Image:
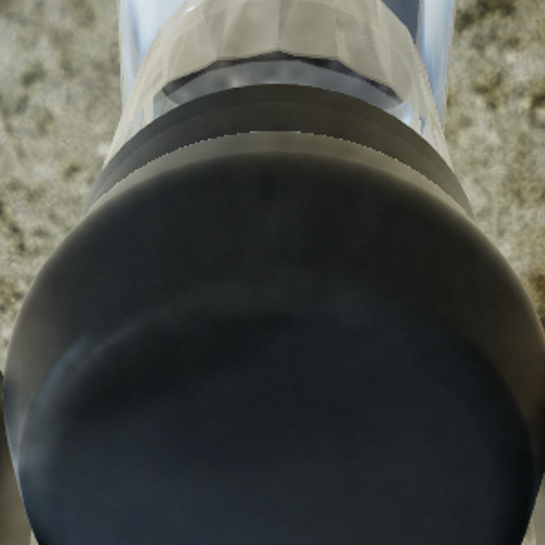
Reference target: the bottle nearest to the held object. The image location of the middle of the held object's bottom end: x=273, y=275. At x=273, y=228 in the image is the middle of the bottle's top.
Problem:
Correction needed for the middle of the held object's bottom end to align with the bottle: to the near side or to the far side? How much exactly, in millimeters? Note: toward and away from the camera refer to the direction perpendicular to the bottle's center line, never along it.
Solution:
3 mm to the near side
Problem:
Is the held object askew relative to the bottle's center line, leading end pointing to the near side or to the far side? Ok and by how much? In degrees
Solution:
1° to the far side
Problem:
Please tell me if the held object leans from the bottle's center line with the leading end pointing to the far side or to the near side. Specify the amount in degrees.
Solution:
1° to the far side
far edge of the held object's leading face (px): x=265, y=440
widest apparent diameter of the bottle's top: 353 px
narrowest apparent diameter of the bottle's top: 312 px
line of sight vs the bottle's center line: 27°
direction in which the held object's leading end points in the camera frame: [0.10, -0.46, 0.88]
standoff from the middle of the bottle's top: 7 mm
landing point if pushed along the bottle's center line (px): x=275, y=249
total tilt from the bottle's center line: 1°
